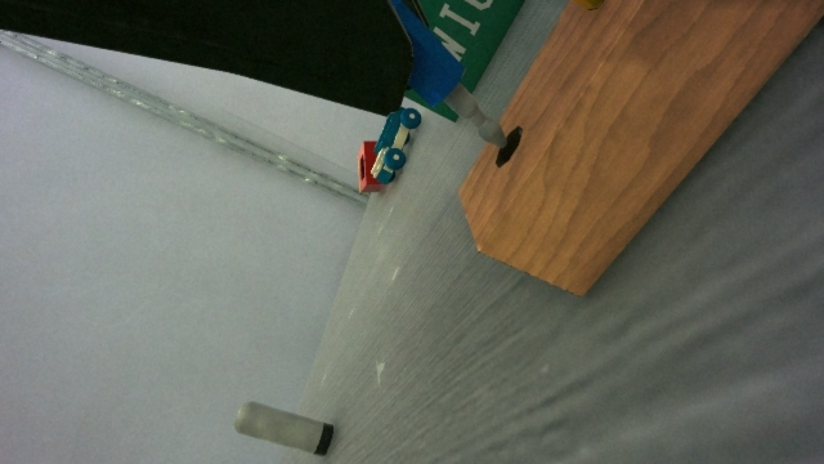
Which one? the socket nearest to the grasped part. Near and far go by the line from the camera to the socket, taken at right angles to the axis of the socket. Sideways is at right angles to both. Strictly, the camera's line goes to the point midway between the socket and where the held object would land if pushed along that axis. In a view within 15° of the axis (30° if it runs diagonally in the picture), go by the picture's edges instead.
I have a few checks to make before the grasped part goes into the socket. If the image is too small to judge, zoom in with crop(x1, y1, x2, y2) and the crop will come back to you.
crop(330, 20, 570, 260)
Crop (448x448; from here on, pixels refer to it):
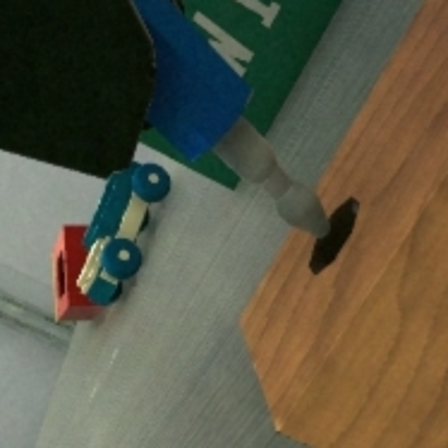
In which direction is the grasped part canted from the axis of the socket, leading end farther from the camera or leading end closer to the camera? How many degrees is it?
farther, 7 deg
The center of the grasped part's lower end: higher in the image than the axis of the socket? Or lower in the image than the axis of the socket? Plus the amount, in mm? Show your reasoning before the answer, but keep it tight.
Leading end at (325, 233), socket at (333, 236)
Gap along the axis ≈ 1.0 mm
Pushed straight in, it lands at (333, 237)
Its miss has a component of 0.5 px down in the image
Scale that way ≈ 9.37 px/mm
Offset = 0.5 / 9.37 = 0.1 mm
So: lower, 0.1 mm
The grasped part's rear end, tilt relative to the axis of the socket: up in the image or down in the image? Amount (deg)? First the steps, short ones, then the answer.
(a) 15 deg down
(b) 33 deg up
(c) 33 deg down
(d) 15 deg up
Leading end at (325, 233)
20 mm back along its center line: (199, 104)
If it were straight, that would be at (166, 150)
The difference has a component of 54.6 px up in the image
At about 10.31 px/mm, that's 54.6 / 10.31 = 5.3 mm
Its rear end leans asin(5.3 / 20) = 15° that way, so its leading end points down in the image
So: d
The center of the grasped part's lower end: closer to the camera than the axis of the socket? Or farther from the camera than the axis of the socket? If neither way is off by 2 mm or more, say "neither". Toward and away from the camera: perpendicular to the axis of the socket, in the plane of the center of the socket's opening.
neither
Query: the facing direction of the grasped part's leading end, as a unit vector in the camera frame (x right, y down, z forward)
[0.74, 0.56, 0.38]
